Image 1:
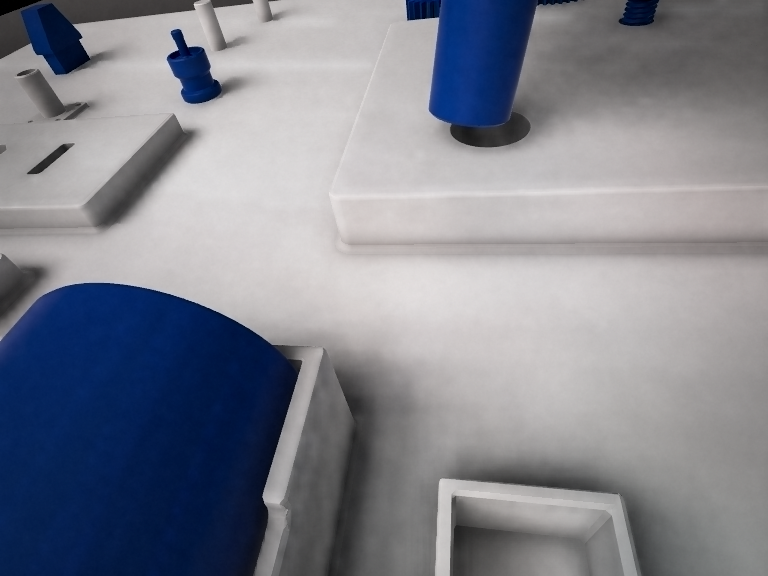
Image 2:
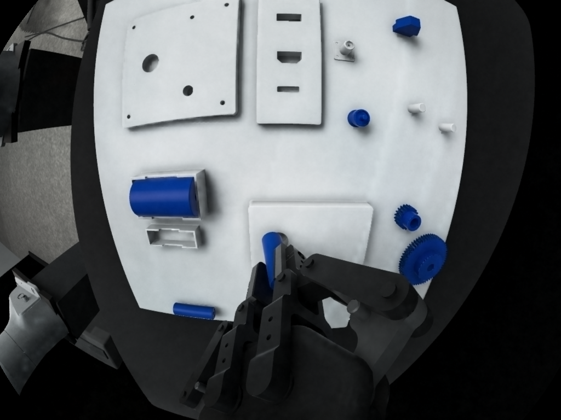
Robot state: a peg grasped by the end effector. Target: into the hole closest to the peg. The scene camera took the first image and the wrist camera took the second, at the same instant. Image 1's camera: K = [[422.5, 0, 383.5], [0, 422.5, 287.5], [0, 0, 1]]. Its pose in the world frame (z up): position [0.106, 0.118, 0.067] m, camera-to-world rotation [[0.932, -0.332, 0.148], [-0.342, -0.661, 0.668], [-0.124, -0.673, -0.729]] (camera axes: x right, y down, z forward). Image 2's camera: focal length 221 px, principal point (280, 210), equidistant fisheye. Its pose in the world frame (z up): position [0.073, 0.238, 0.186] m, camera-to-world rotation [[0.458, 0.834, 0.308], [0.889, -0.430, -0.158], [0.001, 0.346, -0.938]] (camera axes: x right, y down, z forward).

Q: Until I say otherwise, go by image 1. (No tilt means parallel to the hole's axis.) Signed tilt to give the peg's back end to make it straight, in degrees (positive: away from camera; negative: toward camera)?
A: -10°
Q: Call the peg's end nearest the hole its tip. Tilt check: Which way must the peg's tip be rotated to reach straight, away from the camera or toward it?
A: The tip must be rotated 10° away from the camera.
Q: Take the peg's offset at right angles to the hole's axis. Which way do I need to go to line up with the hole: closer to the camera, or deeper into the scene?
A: Deeper into the scene.
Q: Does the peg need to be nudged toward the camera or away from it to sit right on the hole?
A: Away from it
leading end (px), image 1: (468, 114)
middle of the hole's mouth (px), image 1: (489, 126)
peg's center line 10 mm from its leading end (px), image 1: (478, 59)
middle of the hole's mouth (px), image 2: (278, 241)
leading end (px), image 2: (271, 239)
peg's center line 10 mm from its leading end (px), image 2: (273, 247)
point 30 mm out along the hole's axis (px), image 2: (278, 260)
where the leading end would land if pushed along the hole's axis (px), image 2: (271, 236)
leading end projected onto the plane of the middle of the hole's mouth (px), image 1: (467, 140)
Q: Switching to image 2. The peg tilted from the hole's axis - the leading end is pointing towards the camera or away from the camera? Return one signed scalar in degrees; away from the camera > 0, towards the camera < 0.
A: -9
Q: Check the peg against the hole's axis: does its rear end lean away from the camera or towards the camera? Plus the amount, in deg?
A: 9° away
